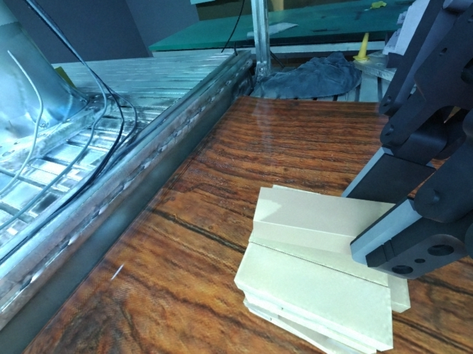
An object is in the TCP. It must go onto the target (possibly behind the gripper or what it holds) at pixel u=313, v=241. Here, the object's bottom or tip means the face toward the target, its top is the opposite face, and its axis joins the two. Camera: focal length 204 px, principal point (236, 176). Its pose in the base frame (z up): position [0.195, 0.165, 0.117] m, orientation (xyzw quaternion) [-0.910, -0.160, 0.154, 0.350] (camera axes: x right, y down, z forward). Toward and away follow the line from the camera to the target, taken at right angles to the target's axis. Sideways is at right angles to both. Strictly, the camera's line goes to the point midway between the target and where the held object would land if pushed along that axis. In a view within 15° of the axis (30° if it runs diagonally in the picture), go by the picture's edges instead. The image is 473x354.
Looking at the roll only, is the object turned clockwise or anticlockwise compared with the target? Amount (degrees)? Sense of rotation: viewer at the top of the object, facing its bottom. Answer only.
anticlockwise, 10.2 deg
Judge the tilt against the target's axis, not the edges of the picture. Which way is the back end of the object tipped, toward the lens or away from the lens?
Away from the lens
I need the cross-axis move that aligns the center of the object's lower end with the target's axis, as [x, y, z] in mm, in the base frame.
[-4.7, -0.8, 0.0]
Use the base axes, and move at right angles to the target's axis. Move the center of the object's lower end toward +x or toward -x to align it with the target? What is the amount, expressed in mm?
-x, 5 mm
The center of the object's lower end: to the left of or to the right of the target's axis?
right
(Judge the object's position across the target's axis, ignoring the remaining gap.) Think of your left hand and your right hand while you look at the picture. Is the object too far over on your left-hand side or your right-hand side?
It's too far over on the right-hand side.
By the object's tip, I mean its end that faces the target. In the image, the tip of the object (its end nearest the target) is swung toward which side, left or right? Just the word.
left
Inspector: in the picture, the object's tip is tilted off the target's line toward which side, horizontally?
Left
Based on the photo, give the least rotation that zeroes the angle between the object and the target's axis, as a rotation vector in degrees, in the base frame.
[7, -4, 0]
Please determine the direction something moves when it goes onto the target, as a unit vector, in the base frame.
[0.00, 0.00, -1.00]
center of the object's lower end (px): (325, 230)
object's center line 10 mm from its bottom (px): (329, 218)
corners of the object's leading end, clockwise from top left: (260, 203), (396, 223), (414, 267), (253, 237)
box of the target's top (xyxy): [247, 208, 389, 287]
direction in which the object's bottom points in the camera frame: [0.06, 0.76, 0.65]
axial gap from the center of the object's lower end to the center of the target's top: 14 mm
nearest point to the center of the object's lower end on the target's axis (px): (315, 229)
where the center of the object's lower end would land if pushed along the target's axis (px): (321, 242)
